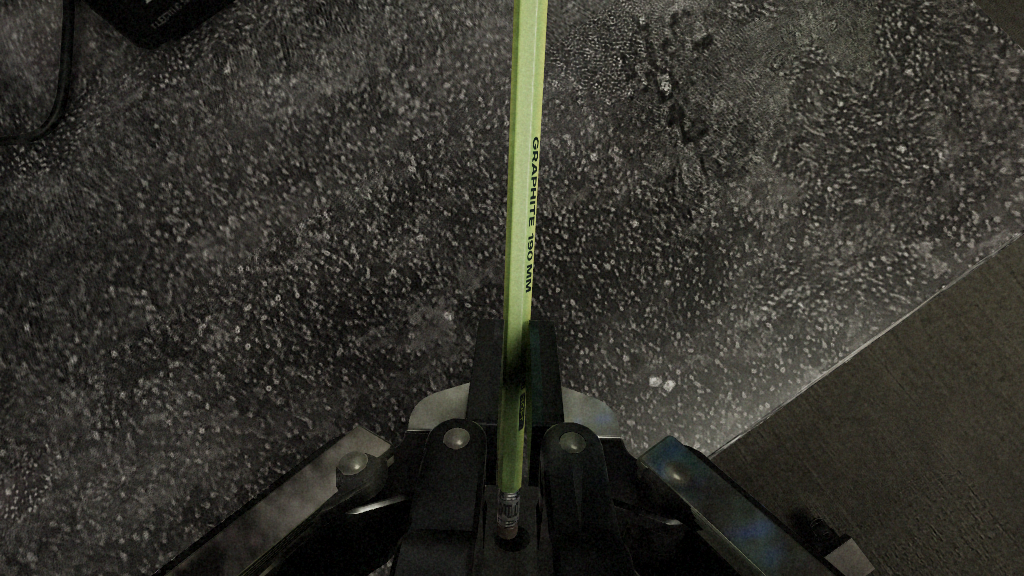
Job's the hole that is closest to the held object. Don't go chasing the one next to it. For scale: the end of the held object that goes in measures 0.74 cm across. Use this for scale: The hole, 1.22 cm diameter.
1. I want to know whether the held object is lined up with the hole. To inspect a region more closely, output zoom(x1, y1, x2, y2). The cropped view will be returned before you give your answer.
zoom(430, 436, 570, 576)
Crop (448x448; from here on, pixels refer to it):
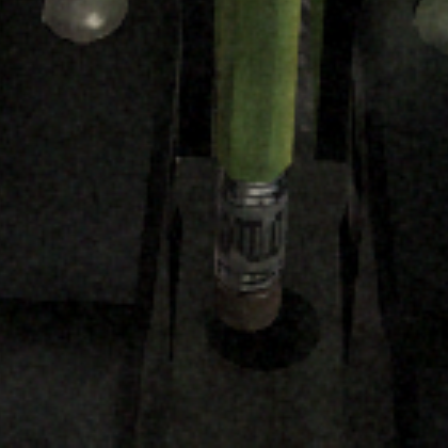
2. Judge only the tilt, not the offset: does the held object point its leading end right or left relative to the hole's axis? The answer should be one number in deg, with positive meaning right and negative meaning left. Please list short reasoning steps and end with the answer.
Leading end at (247, 307)
30 mm back along its center line: (257, 69)
If it were straight, that would be at (261, 52)
The difference has a component of 2.4 px left
At about 10.18 px/mm, that's 2.4 / 10.18 = 0.2 mm
Its back end leans asin(0.2 / 30) = 0° that way
Answer: 0
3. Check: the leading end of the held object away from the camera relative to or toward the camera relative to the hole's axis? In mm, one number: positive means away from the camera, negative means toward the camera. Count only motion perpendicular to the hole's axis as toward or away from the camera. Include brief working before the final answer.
Leading end at (247, 307), hole at (262, 325)
Gap along the axis ≈ 1.9 mm
Pushed straight in, it lands at (246, 322)
Its miss has a component of 1.1 px away from the camera
Scale that way ≈ 7.15 px/mm
Offset = 1.1 / 7.15 = 0.2 mm
Answer: 0.2
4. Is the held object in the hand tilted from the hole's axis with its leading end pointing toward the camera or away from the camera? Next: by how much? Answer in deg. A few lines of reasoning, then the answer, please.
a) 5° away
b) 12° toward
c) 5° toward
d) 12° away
Leading end at (247, 307)
30 mm back along its center line: (257, 69)
If it were straight, that would be at (261, 52)
The difference has a component of 16.5 px toward the camera
At about 5.92 px/mm, that's 16.5 / 5.92 = 2.8 mm
Its back end leans asin(2.8 / 30) = 5° that way, so its leading end points away from the camera
Answer: a
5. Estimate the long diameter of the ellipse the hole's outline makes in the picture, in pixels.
117
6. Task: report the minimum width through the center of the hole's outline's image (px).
87
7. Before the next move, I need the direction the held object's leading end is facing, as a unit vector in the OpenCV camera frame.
[-0.04, 0.94, 0.34]
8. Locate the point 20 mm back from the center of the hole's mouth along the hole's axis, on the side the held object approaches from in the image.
(272, 158)
